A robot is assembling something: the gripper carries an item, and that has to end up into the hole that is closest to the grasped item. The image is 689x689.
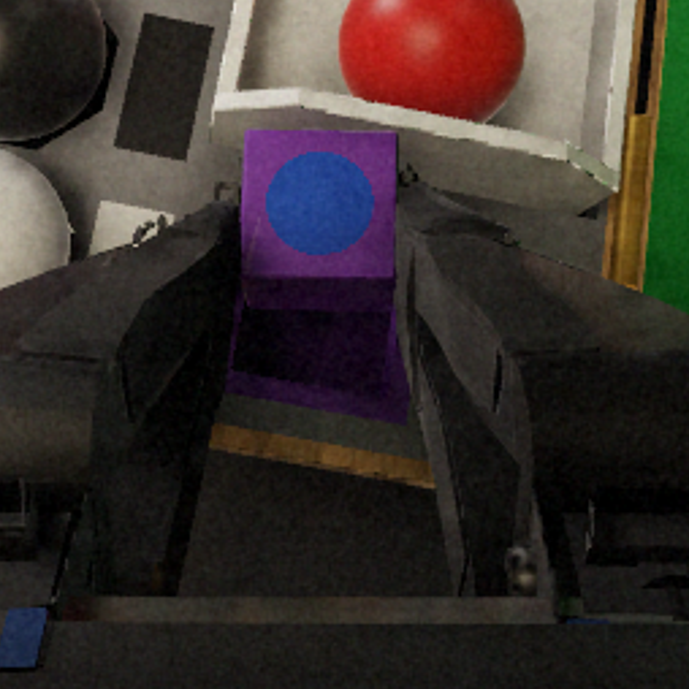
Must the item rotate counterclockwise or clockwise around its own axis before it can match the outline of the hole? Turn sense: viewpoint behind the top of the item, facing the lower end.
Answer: clockwise

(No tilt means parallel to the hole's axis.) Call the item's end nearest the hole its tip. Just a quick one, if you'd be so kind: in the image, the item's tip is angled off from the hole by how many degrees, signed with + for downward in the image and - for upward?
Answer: +4°

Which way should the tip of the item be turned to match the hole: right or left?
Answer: Left

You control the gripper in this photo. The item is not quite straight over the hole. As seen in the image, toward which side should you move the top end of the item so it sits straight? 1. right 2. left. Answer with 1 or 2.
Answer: 1

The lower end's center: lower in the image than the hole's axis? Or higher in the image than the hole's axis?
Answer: higher

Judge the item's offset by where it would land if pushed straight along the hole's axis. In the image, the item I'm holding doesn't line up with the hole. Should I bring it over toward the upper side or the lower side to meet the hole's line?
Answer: lower

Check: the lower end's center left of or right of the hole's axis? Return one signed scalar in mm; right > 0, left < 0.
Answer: -0.8
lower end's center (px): (320, 241)
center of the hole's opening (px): (322, 306)
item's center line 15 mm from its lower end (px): (320, 216)
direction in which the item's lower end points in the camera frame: [0.02, 0.33, 0.94]

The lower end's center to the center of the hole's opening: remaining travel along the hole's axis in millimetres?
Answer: Unclear from nearly end-on: roughly 0 to 17 mm. A look from the side would settle it.
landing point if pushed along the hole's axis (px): (317, 247)
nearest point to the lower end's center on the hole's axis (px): (326, 302)
